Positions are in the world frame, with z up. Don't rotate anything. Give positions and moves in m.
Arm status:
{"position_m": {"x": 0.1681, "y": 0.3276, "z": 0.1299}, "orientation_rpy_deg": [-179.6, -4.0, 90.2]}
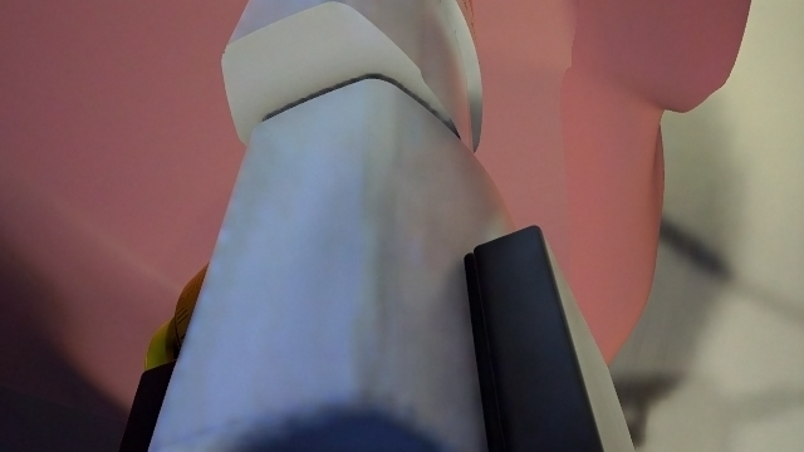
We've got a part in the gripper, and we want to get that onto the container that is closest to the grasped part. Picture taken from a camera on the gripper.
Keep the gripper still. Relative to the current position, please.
{"x": 0.0000, "y": 0.0000, "z": 0.0000}
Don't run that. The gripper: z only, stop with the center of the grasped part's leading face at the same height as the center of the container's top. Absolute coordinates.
{"x": 0.1681, "y": 0.3276, "z": 0.1255}
